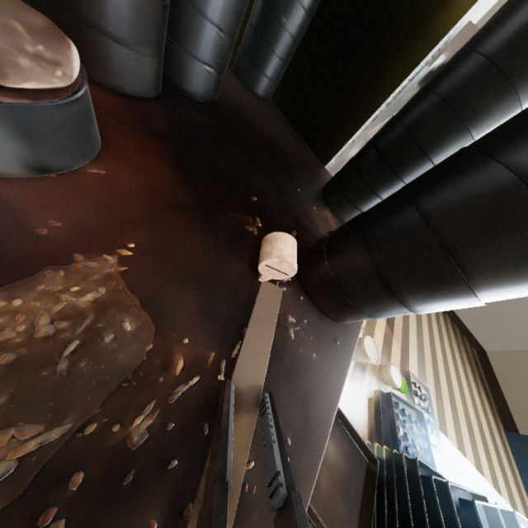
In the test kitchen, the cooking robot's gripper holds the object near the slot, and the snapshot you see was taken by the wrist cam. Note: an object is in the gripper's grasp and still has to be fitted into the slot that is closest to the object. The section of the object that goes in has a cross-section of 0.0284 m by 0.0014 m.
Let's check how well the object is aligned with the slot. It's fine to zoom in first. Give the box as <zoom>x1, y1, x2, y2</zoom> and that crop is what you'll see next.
<zoom>200, 220, 370, 390</zoom>
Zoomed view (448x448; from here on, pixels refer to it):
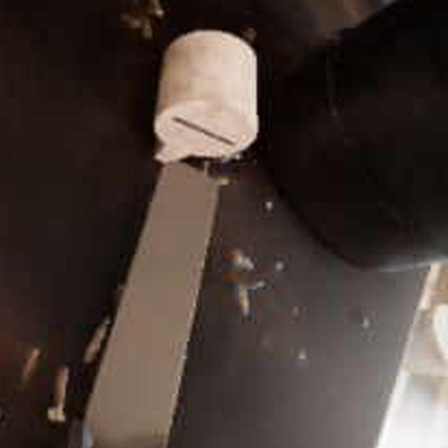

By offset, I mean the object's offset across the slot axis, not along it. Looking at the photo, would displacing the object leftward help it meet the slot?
No

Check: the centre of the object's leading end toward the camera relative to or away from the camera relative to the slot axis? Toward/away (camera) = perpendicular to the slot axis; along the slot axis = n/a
Away

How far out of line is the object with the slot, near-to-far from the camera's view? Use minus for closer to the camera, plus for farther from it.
+7 mm

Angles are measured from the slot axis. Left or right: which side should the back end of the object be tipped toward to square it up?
Right

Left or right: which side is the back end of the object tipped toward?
Left

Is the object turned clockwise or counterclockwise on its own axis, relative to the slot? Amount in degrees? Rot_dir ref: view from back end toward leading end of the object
5° counterclockwise

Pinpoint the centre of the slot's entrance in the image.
(204, 131)

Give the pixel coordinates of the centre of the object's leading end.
(193, 168)

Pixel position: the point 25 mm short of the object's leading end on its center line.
(180, 220)

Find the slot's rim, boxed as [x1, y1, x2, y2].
[175, 118, 231, 144]

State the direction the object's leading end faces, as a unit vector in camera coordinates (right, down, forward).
[0.25, -0.80, 0.54]

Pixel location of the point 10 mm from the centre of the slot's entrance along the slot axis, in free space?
(203, 151)

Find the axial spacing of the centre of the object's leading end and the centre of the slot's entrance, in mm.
15

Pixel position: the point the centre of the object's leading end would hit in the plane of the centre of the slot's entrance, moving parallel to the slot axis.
(195, 139)

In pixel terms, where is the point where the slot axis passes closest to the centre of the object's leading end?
(202, 160)
